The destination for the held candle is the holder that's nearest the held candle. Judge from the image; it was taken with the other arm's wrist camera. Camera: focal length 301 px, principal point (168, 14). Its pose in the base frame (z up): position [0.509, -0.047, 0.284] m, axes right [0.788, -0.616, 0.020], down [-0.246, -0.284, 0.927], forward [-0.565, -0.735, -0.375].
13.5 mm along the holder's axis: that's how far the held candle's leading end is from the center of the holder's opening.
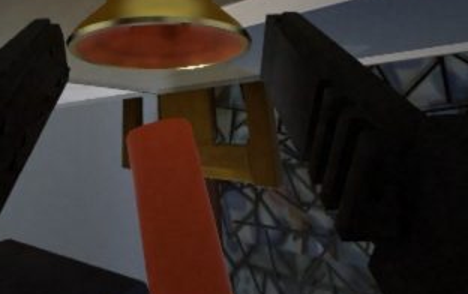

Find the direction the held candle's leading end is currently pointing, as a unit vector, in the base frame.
[-0.24, 0.02, -0.97]
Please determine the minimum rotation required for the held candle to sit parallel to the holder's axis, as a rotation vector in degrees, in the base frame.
[-1, -14, 0]
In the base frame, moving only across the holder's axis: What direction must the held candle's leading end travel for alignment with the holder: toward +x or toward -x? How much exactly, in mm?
+x, 0.4 mm
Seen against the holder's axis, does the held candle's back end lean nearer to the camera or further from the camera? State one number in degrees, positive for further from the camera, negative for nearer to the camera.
-7.9
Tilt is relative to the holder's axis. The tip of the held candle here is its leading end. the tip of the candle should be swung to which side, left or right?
right
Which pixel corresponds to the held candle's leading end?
(157, 126)
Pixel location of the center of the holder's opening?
(160, 52)
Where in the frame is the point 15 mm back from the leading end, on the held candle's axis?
(177, 226)
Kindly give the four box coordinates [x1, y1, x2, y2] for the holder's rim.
[78, 26, 240, 69]
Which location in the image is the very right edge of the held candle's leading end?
(189, 119)
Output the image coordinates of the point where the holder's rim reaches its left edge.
(80, 54)
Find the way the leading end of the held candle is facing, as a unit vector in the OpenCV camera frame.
[-0.22, -0.85, 0.48]
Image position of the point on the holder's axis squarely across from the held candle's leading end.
(160, 126)
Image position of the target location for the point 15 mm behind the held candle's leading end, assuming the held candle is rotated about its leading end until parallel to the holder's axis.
(158, 226)
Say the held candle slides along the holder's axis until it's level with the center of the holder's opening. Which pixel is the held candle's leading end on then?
(157, 53)
